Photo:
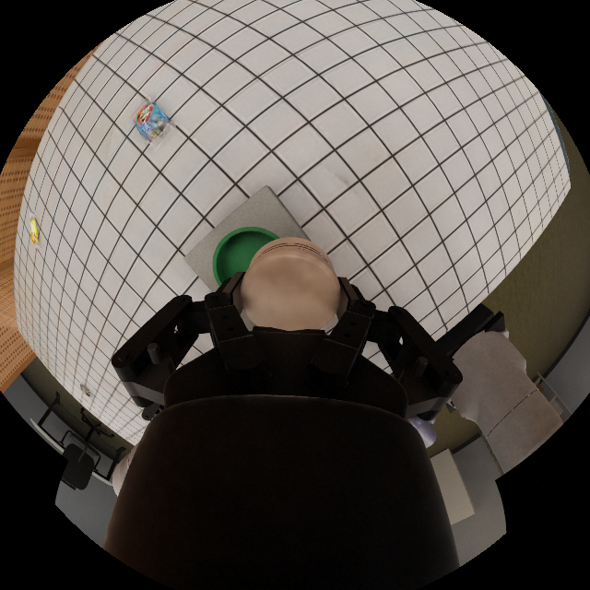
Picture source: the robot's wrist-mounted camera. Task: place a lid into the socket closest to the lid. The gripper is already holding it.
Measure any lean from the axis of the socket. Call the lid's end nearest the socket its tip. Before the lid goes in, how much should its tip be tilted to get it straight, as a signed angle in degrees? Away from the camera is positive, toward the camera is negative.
+6°
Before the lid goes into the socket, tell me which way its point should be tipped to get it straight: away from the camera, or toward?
Away
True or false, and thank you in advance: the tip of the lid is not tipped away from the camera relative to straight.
True
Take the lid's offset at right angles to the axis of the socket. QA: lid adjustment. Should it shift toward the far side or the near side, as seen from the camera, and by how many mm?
Far side, 12 mm
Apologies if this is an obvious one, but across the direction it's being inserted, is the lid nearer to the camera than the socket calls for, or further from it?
nearer
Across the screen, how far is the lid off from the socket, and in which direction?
33 mm to the right
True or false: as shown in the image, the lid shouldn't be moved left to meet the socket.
False
